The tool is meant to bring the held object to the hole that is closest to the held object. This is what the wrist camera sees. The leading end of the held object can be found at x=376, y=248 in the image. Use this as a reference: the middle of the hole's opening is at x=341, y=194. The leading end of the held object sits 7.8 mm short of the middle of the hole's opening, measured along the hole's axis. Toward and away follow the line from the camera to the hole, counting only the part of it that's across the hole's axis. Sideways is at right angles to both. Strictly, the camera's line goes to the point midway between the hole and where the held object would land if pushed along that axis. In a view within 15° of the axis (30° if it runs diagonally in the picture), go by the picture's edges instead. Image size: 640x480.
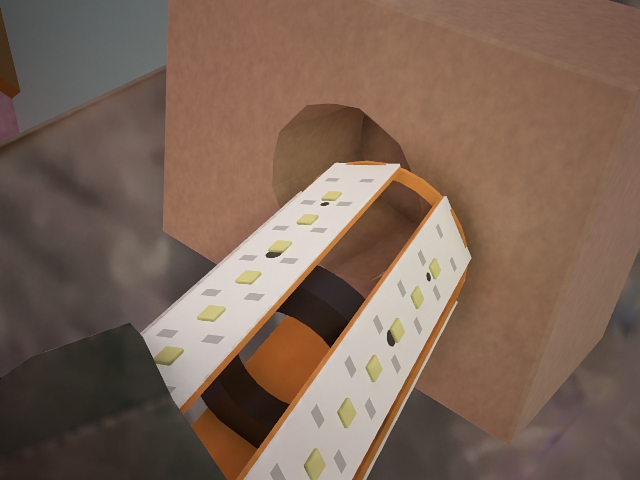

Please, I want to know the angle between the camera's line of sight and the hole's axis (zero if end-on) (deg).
43°

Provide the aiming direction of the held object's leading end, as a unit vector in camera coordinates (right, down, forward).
[0.40, -0.42, 0.81]

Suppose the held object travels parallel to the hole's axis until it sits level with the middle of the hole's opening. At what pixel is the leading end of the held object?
x=397, y=235

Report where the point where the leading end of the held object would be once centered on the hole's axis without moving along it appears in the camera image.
x=319, y=205

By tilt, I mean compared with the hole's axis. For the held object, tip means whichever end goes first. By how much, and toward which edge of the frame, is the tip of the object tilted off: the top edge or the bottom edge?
10° toward the top edge

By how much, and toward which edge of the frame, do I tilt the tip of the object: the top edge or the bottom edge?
10° toward the bottom edge

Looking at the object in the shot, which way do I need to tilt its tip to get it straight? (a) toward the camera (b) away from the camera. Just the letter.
a

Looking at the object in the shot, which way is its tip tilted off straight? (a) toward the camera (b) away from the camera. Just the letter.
b

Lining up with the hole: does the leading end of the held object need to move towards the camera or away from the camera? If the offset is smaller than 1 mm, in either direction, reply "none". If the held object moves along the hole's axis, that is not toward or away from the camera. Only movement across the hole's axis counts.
Away

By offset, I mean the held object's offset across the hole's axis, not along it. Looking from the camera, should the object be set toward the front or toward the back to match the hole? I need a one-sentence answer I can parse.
It should be set toward the back.
